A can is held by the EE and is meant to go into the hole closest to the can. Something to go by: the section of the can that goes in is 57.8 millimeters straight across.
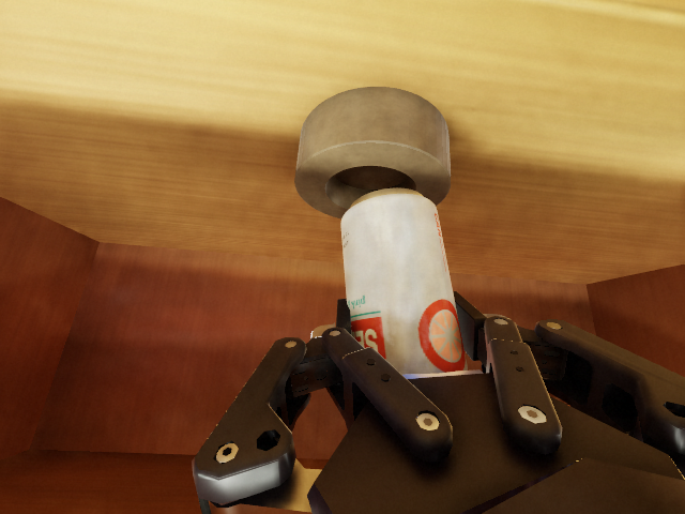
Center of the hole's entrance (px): [370, 192]
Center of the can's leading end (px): [386, 207]
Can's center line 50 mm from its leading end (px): [396, 286]
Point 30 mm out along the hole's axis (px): [368, 234]
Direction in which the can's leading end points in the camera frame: [-0.07, -0.95, 0.30]
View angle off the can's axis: 63°
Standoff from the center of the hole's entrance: 15.5 mm
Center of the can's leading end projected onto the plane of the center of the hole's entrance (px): [386, 185]

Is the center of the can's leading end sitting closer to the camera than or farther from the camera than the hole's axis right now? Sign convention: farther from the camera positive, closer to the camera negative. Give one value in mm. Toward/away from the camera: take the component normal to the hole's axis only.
-9.6

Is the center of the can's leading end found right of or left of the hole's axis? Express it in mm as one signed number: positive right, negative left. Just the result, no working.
+10.5

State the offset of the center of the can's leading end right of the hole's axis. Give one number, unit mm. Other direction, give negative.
+10.5

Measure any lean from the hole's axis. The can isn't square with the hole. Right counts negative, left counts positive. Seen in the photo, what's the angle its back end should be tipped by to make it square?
8°
